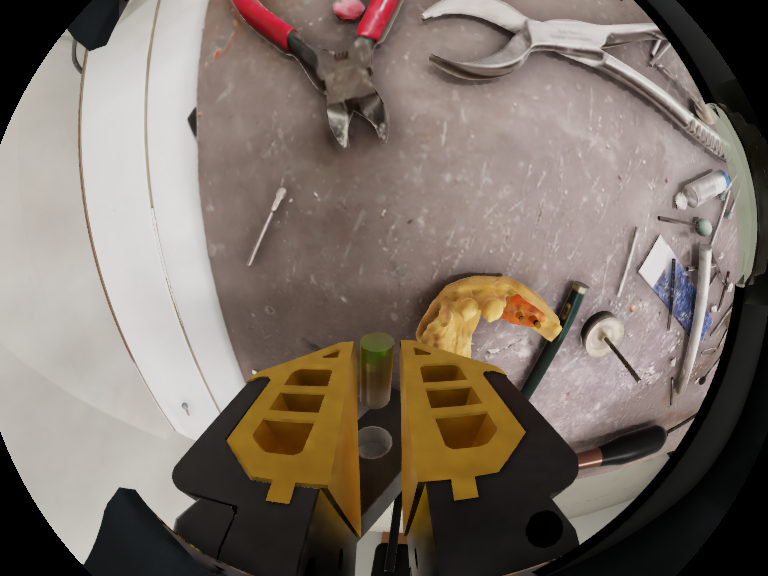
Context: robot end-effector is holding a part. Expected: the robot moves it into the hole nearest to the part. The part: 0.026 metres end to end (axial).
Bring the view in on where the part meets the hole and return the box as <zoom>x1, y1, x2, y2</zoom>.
<zoom>310, 320, 470, 480</zoom>
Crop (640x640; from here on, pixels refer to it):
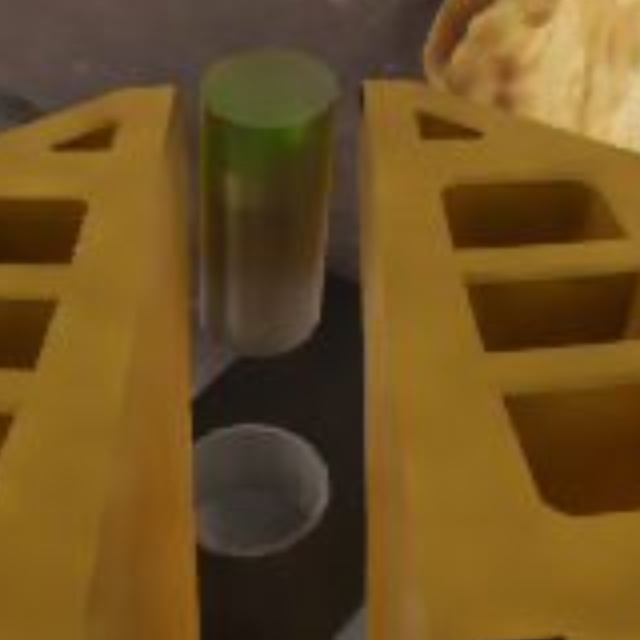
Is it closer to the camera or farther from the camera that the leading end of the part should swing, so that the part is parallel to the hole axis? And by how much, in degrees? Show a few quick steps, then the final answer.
If it were straight, the part would be seen about 43° from end-on
It's seen about 44° from end-on
Its rear end leans 44 - 43 = 1° farther from the camera, so its leading end points closer to the camera
Answer: Farther, 1°
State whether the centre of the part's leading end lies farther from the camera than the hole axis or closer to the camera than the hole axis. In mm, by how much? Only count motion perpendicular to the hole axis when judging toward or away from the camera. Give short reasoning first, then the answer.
Leading end at (259, 312), hole at (247, 488)
Gap along the axis ≈ 23.5 mm
Pushed straight in, it lands at (255, 455)
Its miss has a component of 32.9 px farther from the camera
Scale that way ≈ 7.27 px/mm
Offset = 32.9 / 7.27 = 4.5 mm
Answer: Farther, 4.5 mm
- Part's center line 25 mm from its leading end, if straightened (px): (265, 104)
